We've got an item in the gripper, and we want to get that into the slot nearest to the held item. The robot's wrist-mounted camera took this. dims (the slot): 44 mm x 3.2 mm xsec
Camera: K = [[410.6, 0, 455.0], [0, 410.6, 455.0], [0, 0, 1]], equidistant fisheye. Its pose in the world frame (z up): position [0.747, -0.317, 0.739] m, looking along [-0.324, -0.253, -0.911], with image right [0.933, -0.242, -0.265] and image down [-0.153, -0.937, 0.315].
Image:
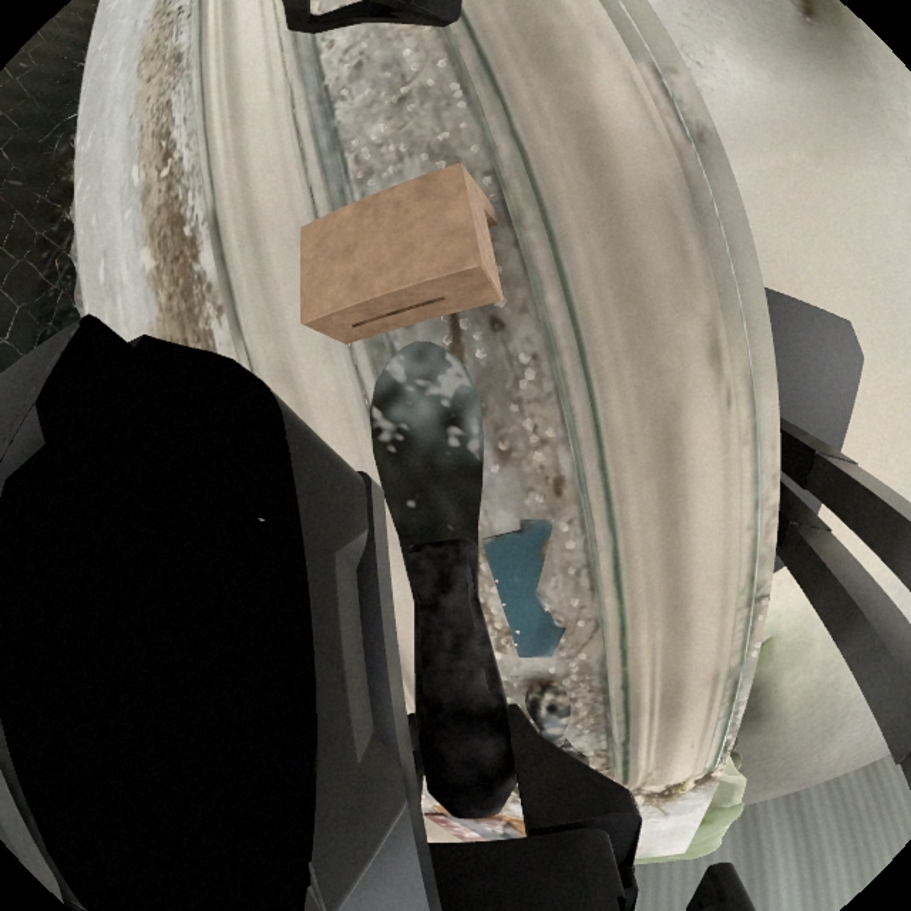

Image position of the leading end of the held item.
(417, 341)
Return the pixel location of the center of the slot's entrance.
(394, 312)
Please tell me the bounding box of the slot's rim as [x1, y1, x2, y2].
[347, 296, 446, 328]
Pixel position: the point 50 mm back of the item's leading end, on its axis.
(428, 458)
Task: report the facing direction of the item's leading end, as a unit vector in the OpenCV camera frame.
[-0.12, -0.95, 0.30]
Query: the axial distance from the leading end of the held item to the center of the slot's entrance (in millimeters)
12.7 mm
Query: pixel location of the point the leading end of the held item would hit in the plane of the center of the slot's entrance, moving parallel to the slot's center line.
(413, 313)
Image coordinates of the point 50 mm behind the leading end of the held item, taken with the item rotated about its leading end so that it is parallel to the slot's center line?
(432, 463)
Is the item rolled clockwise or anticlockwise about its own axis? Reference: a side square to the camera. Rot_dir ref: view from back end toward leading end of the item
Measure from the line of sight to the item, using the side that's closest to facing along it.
anticlockwise
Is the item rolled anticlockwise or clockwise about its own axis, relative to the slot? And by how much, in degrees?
clockwise, 14°
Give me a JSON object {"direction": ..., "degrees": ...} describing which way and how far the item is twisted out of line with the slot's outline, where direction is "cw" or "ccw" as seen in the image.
{"direction": "cw", "degrees": 14}
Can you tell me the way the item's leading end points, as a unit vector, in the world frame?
[-0.07, 0.84, -0.54]
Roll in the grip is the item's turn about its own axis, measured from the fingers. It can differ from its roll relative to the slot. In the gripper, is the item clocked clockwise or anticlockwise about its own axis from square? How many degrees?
clockwise, 1°
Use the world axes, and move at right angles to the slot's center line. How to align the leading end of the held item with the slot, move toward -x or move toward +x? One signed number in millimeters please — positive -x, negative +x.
6.0
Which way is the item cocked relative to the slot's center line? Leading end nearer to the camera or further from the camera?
further
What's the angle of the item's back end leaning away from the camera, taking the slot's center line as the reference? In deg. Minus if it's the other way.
-13
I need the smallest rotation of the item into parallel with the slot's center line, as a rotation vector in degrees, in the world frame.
[13, -1, -4]
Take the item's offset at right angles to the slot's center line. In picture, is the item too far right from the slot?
Yes
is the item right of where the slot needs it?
yes
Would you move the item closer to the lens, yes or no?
Yes
